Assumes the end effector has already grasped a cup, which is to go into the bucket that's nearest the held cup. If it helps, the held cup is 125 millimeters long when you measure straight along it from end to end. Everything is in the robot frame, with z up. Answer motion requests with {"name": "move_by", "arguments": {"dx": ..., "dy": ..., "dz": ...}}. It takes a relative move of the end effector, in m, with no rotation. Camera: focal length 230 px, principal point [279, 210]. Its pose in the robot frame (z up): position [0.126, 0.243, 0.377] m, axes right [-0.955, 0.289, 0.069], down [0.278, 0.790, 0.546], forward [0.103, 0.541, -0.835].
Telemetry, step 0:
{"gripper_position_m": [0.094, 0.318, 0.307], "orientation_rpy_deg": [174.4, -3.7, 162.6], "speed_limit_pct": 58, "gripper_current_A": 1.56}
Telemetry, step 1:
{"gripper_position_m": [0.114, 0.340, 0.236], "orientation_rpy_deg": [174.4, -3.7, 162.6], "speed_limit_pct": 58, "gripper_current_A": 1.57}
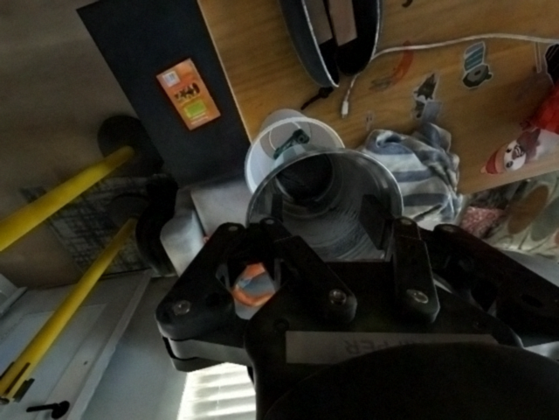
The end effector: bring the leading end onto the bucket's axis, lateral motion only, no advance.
{"name": "move_by", "arguments": {"dx": 0.006, "dy": -0.001, "dz": 0.000}}
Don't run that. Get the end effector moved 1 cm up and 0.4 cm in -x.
{"name": "move_by", "arguments": {"dx": -0.004, "dy": 0.000, "dz": 0.010}}
